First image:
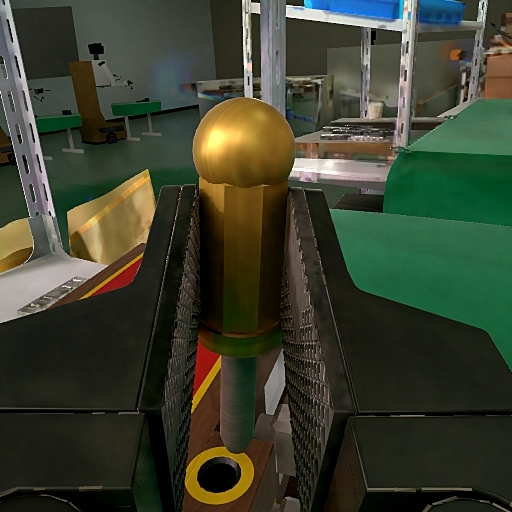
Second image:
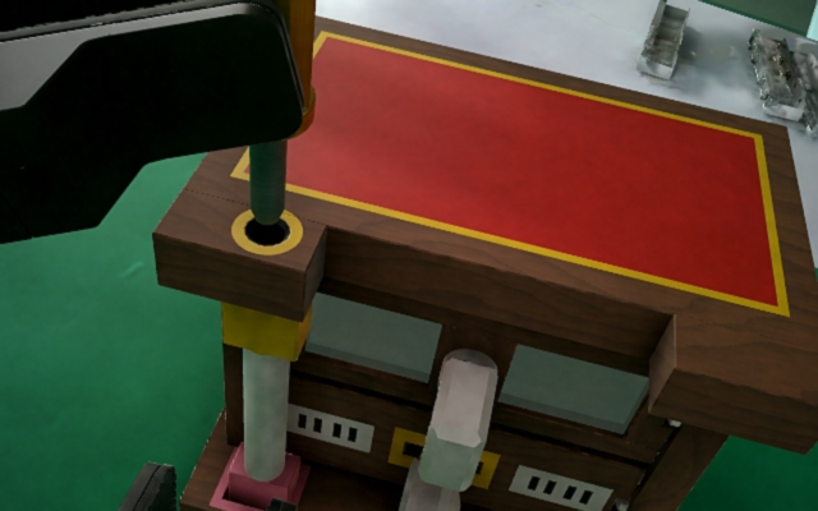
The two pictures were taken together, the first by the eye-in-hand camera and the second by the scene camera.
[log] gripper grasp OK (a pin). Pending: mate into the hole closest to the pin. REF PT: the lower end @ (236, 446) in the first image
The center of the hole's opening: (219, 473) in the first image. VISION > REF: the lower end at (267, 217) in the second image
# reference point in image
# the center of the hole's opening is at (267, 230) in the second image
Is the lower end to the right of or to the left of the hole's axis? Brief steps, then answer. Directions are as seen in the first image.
Lower end at (236, 446), hole at (219, 473)
Gap along the axis ≈ 6.6 mm
Pushed straight in, it lands at (239, 472)
Its miss has a component of 20.1 px right
Scale that way ≈ 5.38 px/mm
Offset = 20.1 / 5.38 = 3.7 mm
So: right
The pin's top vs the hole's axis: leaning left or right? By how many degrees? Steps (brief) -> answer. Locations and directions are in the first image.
Lower end at (236, 446)
50 mm back along its center line: (243, 173)
If it were straight, that would be at (210, 173)
The difference has a component of 32.9 px right
At about 7.2 px/mm, that's 32.9 / 7.2 = 4.6 mm
Its top leans asin(4.6 / 50) = 5° that way, so its lower end points left
So: right, 5°
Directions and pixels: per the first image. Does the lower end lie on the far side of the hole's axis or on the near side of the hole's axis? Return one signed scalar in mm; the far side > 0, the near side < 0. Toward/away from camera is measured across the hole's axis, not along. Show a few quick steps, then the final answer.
The first image: lower end at (236, 446), hole at (219, 473)
The second image: lower end at (267, 217), hole at (267, 230)
Let g be the gap along the axis, d the offset away from the first image's camera, and s the offset to the right in the first image
s ≈ 3.7 mm
In the first image it looks 3.9 mm out along the axis: 0.67 g + 0.74 d - 0.02 s = 3.9
In the second image it looks -0.1 mm across the axis (right is positive): 0.99 d + 0.12 s = -0.1
Solving: g = 6.5 mm, d = -0.5 mm
So: -0.5
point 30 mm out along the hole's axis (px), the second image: (269, 93)
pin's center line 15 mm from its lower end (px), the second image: (268, 155)
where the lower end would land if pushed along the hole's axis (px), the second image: (266, 244)
